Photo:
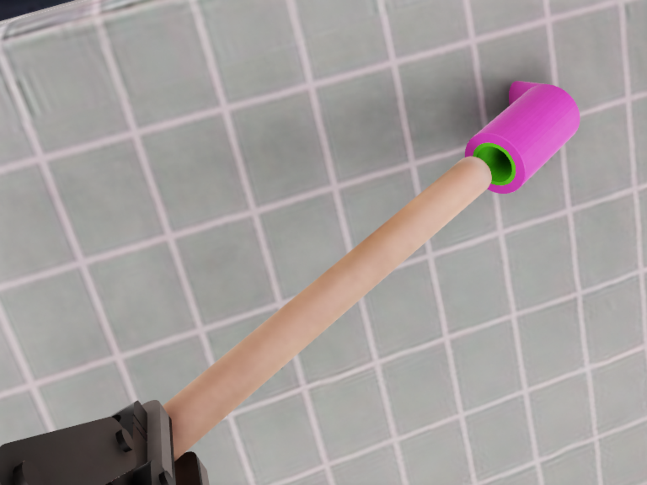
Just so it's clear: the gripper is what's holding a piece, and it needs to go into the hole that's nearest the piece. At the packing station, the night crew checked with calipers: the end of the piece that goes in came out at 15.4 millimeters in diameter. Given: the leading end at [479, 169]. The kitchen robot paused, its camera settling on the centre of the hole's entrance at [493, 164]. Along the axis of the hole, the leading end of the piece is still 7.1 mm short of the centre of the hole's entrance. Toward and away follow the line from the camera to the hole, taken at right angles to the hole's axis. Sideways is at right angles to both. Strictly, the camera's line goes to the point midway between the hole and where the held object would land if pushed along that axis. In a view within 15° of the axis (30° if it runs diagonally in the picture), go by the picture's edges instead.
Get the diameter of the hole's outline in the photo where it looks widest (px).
40 px
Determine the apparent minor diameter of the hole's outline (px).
30 px
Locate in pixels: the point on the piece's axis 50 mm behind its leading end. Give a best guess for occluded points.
[395, 240]
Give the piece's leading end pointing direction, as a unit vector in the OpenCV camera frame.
[0.71, -0.57, 0.42]
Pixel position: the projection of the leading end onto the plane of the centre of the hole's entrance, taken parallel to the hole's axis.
[489, 160]
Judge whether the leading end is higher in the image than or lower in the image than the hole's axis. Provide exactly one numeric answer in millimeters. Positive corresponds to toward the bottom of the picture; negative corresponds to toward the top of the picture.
-2.4
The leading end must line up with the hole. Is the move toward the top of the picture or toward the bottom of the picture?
Down
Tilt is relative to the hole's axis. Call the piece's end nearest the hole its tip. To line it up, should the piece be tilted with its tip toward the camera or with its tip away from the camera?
Tilt it 6° with its tip away from the camera.
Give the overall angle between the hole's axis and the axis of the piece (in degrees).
6°
